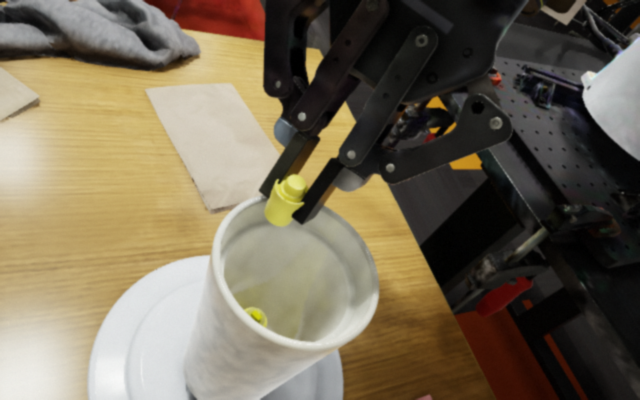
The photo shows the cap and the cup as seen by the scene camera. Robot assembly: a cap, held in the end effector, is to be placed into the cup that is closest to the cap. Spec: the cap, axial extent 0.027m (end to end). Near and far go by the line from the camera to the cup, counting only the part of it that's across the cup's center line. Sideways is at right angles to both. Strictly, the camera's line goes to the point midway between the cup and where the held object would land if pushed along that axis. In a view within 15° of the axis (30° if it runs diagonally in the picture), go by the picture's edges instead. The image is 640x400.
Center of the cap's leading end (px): (278, 214)
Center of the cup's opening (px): (300, 263)
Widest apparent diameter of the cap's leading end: 30 px
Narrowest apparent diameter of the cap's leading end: 22 px
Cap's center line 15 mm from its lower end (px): (288, 197)
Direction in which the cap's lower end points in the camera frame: [-0.39, 0.59, 0.70]
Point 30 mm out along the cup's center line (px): (324, 230)
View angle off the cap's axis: 41 degrees
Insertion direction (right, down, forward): [-0.39, 0.60, 0.70]
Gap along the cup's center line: 6.0 mm
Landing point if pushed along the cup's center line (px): (274, 221)

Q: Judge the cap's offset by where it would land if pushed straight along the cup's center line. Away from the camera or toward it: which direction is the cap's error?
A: Away from the camera.

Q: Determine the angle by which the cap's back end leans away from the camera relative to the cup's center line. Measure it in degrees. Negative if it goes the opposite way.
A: 0
